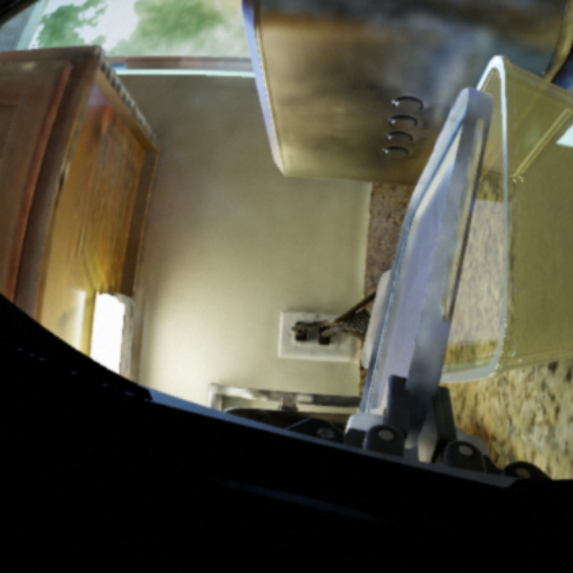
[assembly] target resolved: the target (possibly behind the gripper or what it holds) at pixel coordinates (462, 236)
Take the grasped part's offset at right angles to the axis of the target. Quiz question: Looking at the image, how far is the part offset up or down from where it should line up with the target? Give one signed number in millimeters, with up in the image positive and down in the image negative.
-30.2 mm
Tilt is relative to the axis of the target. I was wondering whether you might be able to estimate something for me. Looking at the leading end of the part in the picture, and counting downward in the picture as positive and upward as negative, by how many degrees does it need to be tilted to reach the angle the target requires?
-11°
